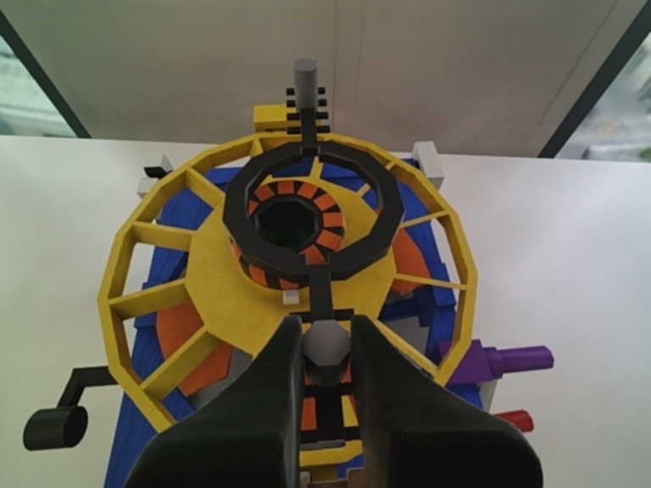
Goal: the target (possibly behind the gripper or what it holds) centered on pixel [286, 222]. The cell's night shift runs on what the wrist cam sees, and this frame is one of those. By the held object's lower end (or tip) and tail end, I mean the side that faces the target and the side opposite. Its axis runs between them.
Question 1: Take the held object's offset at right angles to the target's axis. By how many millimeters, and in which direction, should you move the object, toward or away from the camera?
2 mm away from the camera

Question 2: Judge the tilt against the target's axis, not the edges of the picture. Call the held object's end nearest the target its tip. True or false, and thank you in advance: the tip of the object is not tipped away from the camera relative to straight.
True

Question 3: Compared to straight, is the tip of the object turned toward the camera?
Yes

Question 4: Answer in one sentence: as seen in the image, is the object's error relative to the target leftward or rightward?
Its error is rightward.
